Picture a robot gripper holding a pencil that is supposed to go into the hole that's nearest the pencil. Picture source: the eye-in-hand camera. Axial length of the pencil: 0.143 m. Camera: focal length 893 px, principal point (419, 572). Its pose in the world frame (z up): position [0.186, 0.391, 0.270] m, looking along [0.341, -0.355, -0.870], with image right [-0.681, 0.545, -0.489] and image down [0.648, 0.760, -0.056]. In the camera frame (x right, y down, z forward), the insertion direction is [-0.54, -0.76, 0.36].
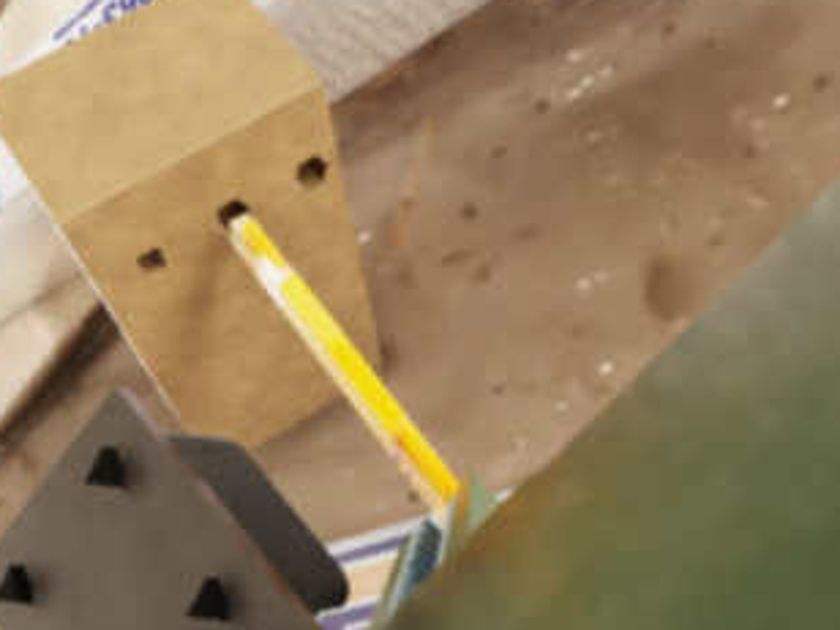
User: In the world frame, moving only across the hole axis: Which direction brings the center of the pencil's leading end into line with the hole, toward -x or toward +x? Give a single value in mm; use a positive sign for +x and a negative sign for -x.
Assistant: 1.3
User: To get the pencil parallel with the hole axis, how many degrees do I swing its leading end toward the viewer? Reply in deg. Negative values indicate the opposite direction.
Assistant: -0.6
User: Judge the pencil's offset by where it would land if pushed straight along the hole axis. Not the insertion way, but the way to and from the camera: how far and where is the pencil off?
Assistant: 4.3 mm too close to the camera
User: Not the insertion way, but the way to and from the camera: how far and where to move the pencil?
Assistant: 4.3 mm farther from the camera
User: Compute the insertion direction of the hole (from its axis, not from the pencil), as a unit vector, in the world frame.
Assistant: [0.00, -1.00, 0.00]
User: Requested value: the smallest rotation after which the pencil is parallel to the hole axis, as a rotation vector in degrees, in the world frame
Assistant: [1, 0, 0]
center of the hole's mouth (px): (232, 217)
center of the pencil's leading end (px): (241, 228)
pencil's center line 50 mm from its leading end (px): (347, 367)
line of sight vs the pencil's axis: 46.6°
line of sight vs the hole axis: 45.2°
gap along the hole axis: 8.7 mm
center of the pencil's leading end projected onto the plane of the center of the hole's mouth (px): (224, 206)
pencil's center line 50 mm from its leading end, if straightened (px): (346, 366)
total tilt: 0.6°
